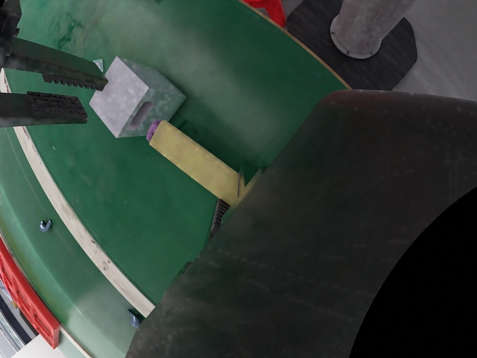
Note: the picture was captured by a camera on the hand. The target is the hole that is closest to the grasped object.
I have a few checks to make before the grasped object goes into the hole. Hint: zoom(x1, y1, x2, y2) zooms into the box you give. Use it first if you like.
zoom(120, 90, 260, 230)
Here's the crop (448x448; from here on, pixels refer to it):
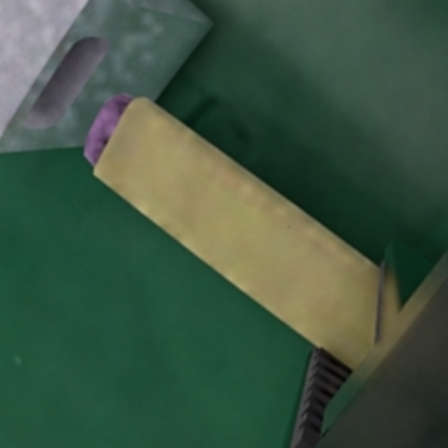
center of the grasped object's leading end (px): (100, 121)
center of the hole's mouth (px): (66, 83)
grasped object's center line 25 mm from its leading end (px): (188, 187)
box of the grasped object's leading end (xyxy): [79, 89, 121, 151]
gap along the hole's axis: 11 mm
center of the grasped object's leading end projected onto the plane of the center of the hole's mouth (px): (68, 87)
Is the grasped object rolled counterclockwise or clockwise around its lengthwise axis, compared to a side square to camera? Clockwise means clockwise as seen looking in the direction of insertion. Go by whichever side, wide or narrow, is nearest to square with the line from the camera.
counterclockwise
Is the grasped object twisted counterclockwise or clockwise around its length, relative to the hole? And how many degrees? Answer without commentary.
0.4° counterclockwise
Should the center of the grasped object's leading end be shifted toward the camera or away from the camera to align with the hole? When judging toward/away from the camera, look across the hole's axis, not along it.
toward
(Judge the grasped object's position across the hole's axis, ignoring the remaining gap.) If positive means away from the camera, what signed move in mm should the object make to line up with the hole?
-2 mm
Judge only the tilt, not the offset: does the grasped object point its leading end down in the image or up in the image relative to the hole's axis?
down
